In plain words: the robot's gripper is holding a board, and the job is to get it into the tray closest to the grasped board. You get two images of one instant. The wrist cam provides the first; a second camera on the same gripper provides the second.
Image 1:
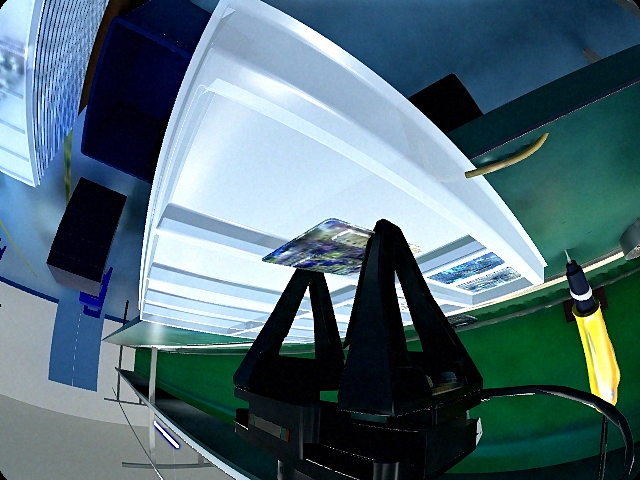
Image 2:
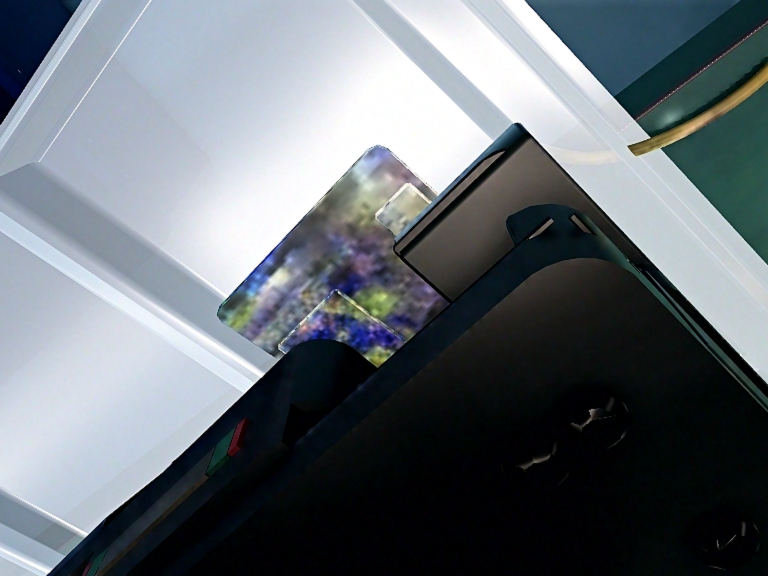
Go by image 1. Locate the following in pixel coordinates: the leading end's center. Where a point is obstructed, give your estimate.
(343, 254)
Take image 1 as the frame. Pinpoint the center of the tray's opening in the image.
(343, 239)
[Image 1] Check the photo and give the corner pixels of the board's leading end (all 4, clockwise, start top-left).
(259, 259), (330, 216), (425, 248), (350, 275)
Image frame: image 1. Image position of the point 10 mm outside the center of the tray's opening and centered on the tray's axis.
(344, 258)
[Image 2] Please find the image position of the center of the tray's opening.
(395, 276)
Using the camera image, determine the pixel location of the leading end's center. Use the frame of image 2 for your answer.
(395, 312)
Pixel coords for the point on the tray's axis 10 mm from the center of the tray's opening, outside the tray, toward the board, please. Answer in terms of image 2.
(397, 294)
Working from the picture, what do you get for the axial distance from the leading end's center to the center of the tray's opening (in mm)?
4 mm
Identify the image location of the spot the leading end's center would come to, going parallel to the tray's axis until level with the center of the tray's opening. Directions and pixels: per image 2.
(394, 304)
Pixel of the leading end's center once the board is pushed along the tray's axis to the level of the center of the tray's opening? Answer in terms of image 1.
(343, 246)
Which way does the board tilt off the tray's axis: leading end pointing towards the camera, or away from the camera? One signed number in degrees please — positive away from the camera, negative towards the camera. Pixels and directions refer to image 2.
-5
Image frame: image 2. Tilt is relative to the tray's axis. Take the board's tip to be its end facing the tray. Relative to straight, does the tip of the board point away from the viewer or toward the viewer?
toward
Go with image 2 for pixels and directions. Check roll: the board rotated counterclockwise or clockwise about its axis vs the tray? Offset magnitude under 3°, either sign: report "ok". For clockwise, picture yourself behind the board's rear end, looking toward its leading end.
ok
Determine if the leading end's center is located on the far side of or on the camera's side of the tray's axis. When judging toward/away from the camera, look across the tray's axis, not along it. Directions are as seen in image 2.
Far side
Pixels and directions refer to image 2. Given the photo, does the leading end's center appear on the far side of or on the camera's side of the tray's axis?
Far side
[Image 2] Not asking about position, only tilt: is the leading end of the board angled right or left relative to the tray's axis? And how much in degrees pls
0°
